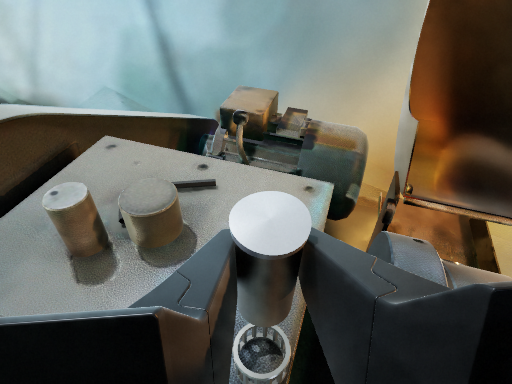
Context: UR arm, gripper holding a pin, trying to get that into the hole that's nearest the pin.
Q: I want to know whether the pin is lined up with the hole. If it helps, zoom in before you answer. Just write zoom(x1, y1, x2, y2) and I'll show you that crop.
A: zoom(100, 94, 390, 384)
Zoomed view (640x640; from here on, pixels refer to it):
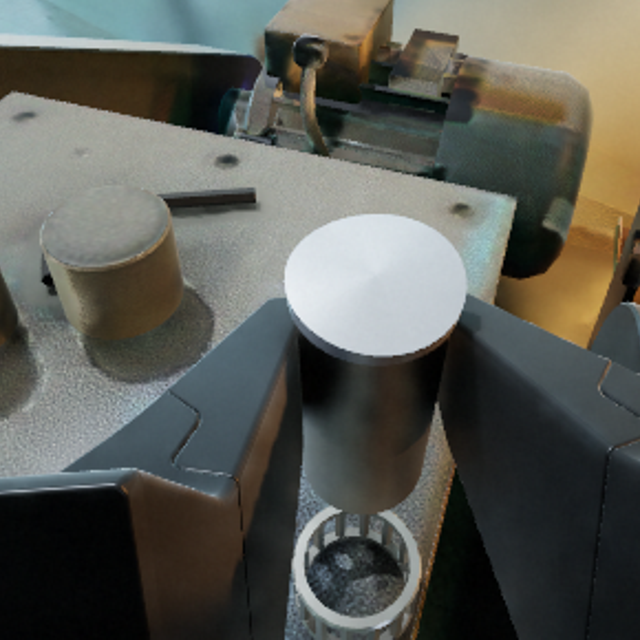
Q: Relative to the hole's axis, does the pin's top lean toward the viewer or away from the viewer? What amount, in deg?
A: 4° toward
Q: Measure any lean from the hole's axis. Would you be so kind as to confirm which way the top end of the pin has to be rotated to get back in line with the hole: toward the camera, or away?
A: Away
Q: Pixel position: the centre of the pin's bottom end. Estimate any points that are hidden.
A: [362, 455]
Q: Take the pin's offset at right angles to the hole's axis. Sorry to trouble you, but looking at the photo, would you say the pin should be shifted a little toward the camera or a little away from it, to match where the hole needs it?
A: toward
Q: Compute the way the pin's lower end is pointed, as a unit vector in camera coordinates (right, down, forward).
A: [-0.02, 0.70, 0.72]
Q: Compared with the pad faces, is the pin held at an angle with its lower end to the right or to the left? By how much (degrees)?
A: 0°
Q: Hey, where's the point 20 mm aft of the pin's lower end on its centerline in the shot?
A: [367, 390]
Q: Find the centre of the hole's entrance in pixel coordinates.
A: [356, 560]
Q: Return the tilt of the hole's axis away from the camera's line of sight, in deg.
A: 24
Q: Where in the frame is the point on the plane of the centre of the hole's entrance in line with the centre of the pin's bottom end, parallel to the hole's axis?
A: [356, 549]
